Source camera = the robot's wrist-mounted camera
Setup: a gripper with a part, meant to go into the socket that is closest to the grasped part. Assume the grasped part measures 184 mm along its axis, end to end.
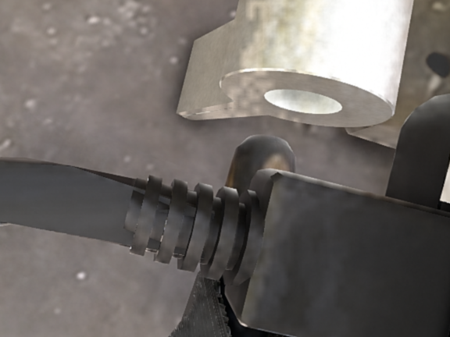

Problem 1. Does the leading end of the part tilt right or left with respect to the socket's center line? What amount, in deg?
left, 3 degrees
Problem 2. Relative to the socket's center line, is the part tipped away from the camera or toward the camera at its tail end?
toward
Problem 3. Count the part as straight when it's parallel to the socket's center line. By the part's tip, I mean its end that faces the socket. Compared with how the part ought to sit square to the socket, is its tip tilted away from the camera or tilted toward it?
Away from the camera
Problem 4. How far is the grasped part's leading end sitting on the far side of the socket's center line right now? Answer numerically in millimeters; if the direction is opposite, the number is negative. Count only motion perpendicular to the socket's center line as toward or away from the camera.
3.9
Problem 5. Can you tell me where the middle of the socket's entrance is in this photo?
[302, 102]
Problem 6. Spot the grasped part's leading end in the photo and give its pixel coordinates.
[267, 140]
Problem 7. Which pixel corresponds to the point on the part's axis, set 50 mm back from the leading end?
[243, 285]
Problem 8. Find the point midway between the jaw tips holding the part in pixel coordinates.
[236, 291]
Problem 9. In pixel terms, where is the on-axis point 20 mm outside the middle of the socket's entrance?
[290, 158]
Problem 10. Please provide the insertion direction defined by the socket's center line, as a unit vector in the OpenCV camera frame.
[0.23, -0.96, 0.16]
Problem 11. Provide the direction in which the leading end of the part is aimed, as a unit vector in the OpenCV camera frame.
[0.21, -0.90, 0.39]
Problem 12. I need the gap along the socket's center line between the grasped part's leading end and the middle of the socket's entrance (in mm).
14.9 mm
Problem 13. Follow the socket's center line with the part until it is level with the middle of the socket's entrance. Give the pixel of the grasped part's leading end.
[276, 100]
